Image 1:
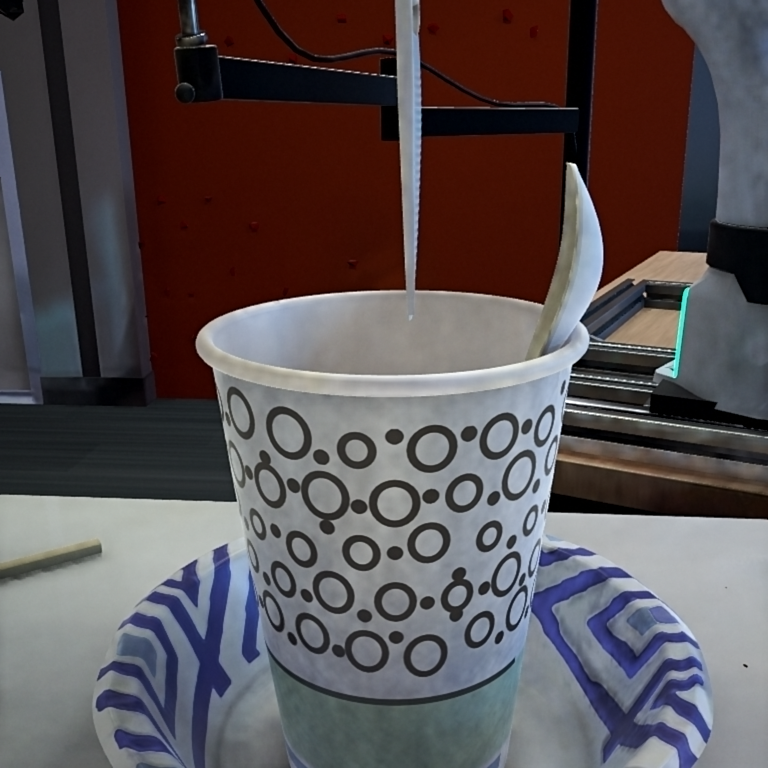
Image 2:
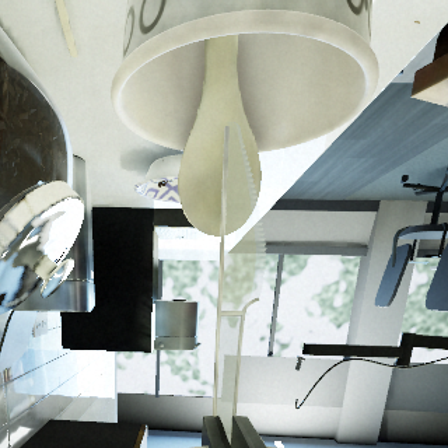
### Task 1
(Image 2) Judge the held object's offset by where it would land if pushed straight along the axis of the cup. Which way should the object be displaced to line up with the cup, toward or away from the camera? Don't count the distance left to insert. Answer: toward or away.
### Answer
toward
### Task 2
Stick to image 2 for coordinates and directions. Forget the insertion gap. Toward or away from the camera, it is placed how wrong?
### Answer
Too far away from the camera
